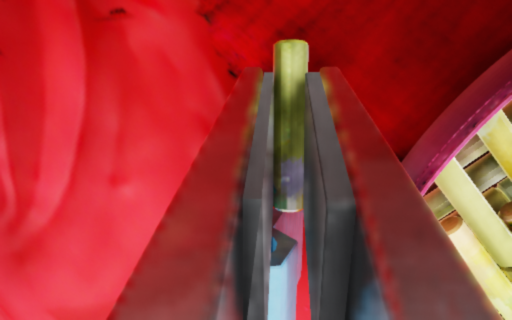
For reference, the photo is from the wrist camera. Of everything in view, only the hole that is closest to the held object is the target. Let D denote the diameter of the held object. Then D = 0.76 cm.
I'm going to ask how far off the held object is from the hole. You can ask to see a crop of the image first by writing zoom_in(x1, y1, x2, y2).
zoom_in(180, 40, 410, 270)
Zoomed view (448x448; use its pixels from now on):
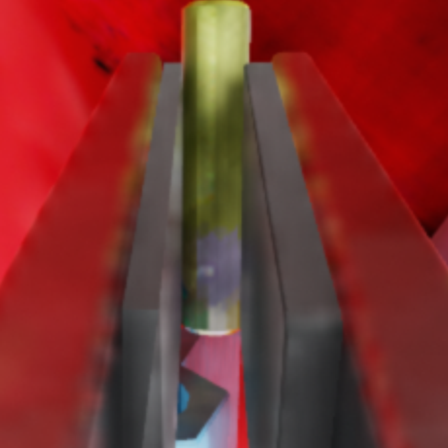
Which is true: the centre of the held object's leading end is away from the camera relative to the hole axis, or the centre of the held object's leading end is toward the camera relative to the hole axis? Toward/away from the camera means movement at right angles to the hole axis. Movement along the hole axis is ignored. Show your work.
Leading end at (212, 328), hole at (131, 397)
Gap along the axis ≈ 5.5 mm
Pushed straight in, it lands at (211, 371)
Its miss has a component of 26.8 px away from the camera
Scale that way ≈ 4.07 px/mm
Offset = 26.8 / 4.07 = 6.6 mm
Answer: Away
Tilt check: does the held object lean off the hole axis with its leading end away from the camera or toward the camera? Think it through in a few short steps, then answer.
If it were straight, the held object would be seen about 66° from end-on
It's seen about 76° from end-on
Its rear end leans 76 - 66 = 10° away from the camera, so its leading end points toward the camera
Answer: Toward
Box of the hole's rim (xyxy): [73, 370, 188, 427]
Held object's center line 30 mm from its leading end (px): (215, 67)
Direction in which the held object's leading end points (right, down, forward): [0.00, 0.99, 0.13]
